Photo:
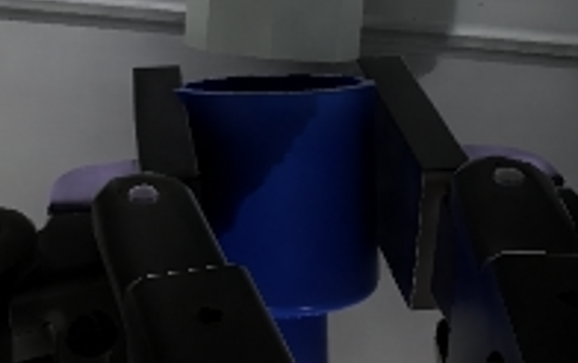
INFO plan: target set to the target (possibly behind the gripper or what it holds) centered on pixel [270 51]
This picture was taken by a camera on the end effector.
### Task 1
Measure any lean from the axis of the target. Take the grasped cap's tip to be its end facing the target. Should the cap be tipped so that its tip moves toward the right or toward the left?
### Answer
Its tip should move toward the right.

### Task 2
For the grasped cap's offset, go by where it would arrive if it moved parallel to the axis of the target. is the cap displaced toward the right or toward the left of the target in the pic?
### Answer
toward the right
